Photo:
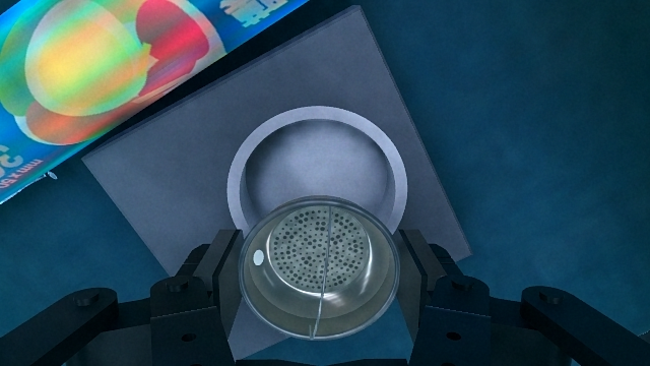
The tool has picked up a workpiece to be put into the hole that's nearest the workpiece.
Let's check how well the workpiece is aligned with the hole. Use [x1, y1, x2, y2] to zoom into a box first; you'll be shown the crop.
[170, 0, 520, 350]
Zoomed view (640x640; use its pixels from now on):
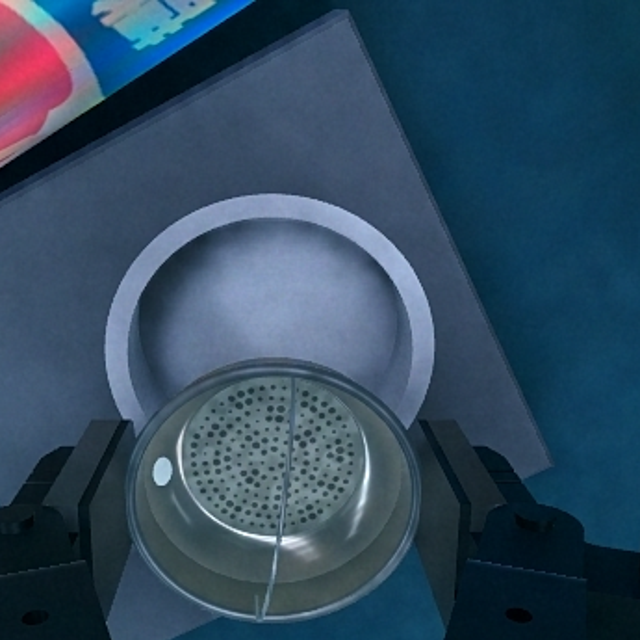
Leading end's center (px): (272, 458)
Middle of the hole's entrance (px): (270, 357)
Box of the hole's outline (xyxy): [127, 217, 411, 481]
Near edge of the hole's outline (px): (262, 217)
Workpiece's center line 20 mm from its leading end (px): (274, 520)
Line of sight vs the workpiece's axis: 30°
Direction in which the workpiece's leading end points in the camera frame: [-0.02, -0.37, 0.93]
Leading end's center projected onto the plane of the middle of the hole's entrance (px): (270, 414)
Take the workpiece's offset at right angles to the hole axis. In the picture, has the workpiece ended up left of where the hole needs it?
Yes
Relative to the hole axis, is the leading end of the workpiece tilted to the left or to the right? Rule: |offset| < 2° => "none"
none
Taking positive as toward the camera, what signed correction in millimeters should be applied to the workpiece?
+12.6 mm
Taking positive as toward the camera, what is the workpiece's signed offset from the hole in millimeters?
-12.6 mm
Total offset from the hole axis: 12.6 mm
